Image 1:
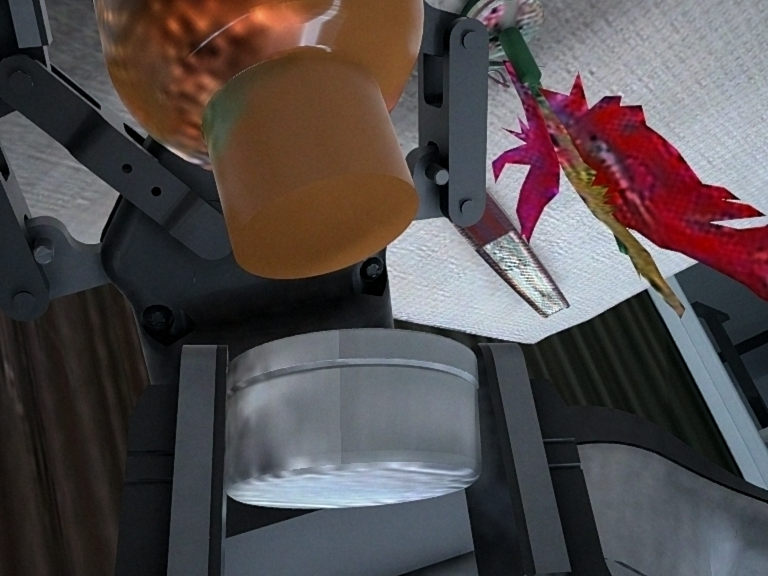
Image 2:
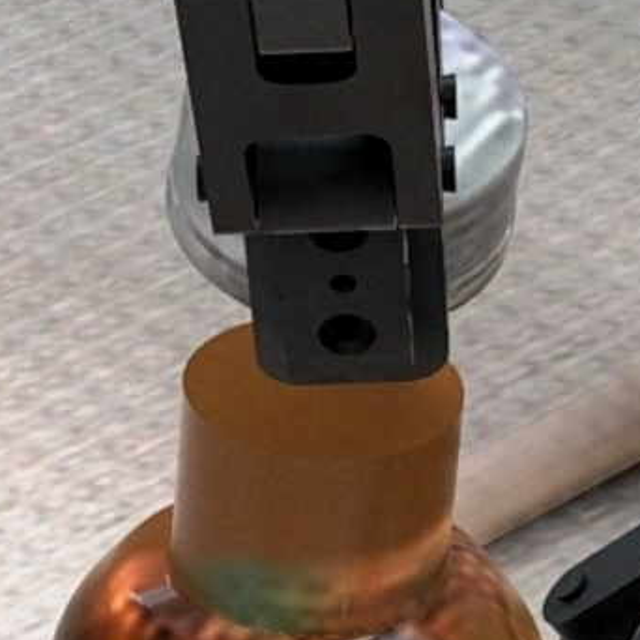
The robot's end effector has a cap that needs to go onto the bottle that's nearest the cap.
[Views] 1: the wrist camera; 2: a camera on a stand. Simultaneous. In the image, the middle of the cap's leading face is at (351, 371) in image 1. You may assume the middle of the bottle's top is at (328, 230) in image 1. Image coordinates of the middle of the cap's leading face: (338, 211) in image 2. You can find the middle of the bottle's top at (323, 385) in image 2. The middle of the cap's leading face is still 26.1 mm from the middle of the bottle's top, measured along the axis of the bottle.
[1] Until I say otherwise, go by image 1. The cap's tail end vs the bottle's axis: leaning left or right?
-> Left
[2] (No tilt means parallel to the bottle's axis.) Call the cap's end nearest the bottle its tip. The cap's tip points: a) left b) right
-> b
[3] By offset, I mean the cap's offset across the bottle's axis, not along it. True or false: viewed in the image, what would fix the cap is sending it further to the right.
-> True
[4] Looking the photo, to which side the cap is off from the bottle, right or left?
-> Left
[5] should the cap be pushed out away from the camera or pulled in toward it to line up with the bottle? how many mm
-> pushed out away from the camera, 1 mm
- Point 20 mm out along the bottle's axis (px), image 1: (363, 331)
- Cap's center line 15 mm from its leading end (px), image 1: (356, 463)
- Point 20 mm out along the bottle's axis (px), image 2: (333, 240)
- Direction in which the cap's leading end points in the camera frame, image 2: [-0.12, 0.71, 0.70]
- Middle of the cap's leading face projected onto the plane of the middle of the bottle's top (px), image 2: (325, 403)
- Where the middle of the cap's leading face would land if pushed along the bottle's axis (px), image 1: (306, 235)
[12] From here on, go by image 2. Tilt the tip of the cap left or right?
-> Right
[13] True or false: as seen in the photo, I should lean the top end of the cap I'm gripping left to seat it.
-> True
